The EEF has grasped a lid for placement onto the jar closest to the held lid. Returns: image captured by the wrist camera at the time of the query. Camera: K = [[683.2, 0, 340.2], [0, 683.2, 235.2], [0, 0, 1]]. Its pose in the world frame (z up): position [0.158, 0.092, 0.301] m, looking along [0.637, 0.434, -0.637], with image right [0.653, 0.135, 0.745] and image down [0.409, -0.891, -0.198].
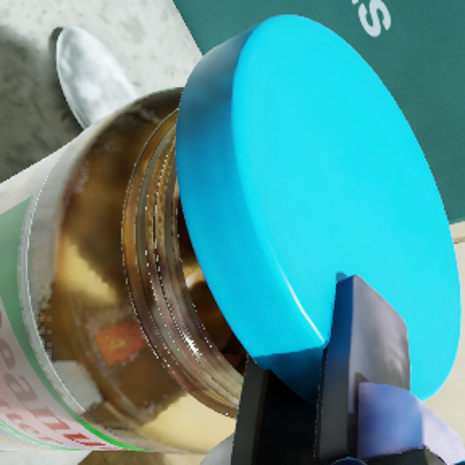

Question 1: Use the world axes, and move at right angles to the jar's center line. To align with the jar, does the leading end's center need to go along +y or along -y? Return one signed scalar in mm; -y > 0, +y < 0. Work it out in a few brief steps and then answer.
Move toward the bottom of the picture ≈ 3.6 mm, along [0.58, -0.81, 0.00]
Move to the far side ≈ 6.6 mm, along [0.81, 0.58, 0.00]
y: 3.6 × -0.81 + 6.6 × 0.58 = 0.9 mm
Answer: -0.9

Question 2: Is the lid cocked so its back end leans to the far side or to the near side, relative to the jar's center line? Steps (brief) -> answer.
If it were straight, the lid would be seen about 49° from end-on
It's seen about 60° from end-on
Its back end leans 60 - 49 = 11° to the far side, so its leading end points to the near side
Answer: far side

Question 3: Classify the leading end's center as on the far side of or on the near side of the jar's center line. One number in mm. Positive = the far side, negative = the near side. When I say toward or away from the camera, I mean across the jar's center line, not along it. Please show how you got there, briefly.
Leading end at (316, 222), jar at (304, 240)
Gap along the axis ≈ 11.5 mm
Pushed straight on, it lands at (284, 231)
Its miss has a component of 17.5 px to the near side
Scale that way ≈ 2.65 px/mm
Offset = 17.5 / 2.65 = 6.6 mm
Answer: -6.6

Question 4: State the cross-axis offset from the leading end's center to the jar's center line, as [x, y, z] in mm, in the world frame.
[7.5, 0.9, 0.0]

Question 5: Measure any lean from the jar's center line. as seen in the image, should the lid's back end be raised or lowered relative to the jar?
it should be lowered.

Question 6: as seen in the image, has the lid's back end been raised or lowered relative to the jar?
it's been raised.

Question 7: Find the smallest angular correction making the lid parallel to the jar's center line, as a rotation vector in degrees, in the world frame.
[11, -6, 0]

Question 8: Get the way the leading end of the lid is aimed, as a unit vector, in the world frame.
[-0.11, -0.19, -0.98]

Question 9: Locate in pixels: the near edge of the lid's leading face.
(190, 250)

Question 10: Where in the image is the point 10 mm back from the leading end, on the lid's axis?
(350, 208)

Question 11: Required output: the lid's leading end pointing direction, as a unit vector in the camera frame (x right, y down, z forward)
[-0.82, 0.32, 0.47]

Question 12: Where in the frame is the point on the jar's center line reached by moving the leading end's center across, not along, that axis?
(337, 231)

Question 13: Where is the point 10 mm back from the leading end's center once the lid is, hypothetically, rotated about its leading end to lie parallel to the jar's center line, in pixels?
(347, 213)
